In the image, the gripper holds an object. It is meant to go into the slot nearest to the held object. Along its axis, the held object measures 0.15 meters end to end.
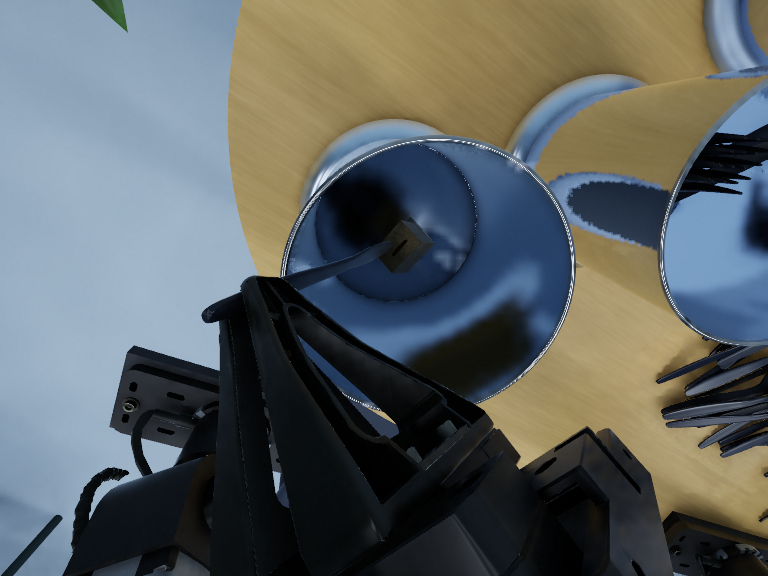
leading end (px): [389, 247]
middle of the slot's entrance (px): [399, 247]
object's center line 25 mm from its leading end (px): [375, 252]
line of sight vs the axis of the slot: 25 degrees
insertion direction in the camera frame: [0.45, -0.06, 0.89]
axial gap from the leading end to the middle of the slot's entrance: 12 mm
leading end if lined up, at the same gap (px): [391, 247]
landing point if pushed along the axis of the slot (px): [397, 248]
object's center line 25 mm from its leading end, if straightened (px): [369, 246]
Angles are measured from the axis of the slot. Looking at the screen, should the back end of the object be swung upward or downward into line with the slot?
upward
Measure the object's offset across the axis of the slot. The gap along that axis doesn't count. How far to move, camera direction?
2 mm toward the camera.
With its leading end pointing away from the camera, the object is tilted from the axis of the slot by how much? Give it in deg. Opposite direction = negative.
8
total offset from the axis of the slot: 2 mm
